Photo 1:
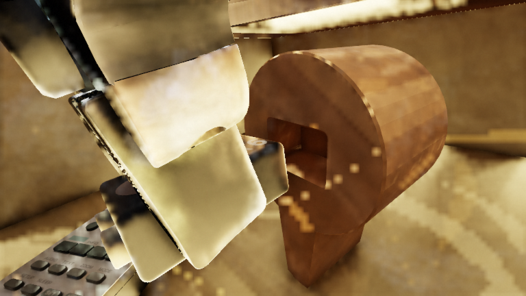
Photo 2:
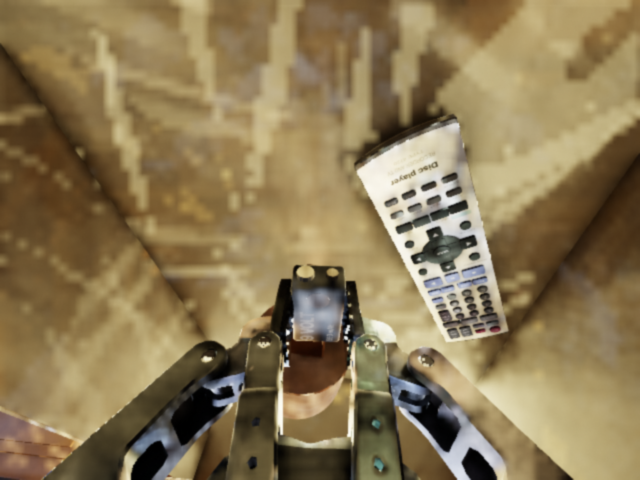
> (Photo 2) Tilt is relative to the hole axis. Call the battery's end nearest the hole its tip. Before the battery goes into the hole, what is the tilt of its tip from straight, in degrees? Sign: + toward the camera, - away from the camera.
+2°
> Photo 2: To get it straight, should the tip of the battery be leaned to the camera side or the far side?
Lean it 2° to the far side.
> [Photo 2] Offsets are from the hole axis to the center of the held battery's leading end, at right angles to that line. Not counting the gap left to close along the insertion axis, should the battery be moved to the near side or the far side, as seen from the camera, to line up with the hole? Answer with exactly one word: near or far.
near
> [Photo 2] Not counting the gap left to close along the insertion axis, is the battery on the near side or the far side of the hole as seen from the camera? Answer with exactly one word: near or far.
far
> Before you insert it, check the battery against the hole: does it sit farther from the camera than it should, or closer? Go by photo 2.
Farther
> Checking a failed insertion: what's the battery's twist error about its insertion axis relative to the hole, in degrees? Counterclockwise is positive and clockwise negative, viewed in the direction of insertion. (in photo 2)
5°
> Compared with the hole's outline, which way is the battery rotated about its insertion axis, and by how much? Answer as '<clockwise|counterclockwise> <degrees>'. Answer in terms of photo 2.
counterclockwise 5
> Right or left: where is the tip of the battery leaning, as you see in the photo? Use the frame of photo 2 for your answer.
right
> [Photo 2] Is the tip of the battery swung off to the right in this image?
Yes.
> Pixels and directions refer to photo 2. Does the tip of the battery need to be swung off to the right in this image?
No.
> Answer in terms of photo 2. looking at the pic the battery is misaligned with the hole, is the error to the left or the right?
to the right
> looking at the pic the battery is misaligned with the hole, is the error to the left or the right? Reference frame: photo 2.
to the right
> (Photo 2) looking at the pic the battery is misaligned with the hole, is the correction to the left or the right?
to the left
